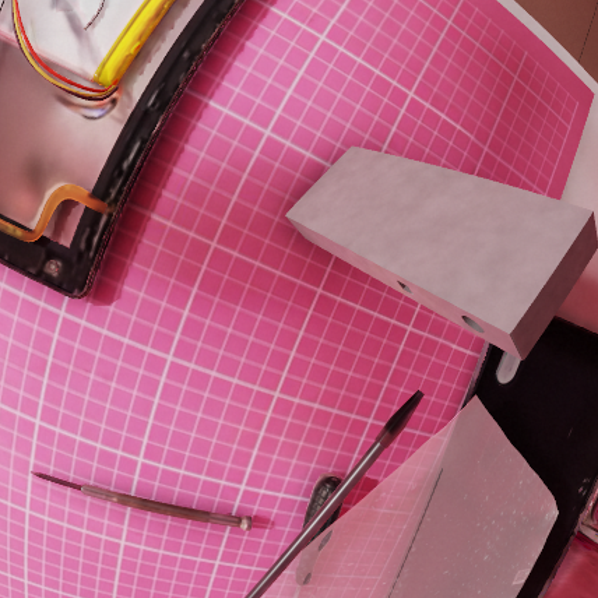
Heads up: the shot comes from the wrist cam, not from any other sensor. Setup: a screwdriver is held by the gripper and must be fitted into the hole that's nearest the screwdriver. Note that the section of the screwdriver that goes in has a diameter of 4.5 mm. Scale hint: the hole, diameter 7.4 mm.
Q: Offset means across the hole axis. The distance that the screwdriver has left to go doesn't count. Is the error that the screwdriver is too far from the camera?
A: No
